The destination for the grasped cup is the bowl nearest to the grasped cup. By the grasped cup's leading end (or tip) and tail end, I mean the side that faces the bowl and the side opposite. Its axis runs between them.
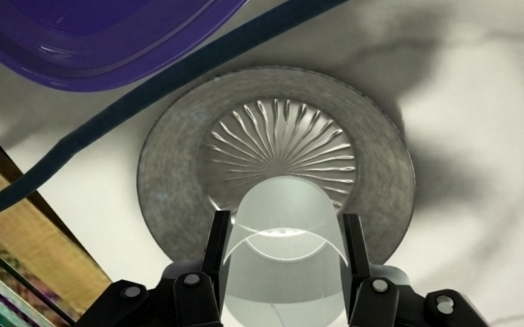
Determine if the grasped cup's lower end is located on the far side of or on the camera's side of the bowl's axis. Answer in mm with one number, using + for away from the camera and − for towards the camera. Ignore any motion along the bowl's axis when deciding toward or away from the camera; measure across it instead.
-7
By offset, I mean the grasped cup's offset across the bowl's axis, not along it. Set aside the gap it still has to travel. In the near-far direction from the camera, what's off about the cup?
It's too near the camera.
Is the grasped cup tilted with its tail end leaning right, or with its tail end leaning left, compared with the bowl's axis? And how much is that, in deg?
Right, 1.1°
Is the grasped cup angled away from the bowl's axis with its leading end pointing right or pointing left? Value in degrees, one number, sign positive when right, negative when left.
-1.1
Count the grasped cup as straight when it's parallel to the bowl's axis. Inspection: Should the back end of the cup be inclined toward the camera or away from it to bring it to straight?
The back end should be inclined 6.6° away from the camera.
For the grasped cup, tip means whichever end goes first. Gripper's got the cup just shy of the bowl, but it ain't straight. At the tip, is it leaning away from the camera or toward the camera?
Away
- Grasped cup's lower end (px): (286, 220)
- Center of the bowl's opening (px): (274, 201)
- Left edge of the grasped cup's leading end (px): (237, 216)
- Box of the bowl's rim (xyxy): [138, 70, 413, 302]
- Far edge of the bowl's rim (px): (266, 302)
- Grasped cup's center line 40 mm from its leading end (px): (285, 272)
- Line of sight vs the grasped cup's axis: 28.4°
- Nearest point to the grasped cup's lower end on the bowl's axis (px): (271, 231)
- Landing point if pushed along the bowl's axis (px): (288, 190)
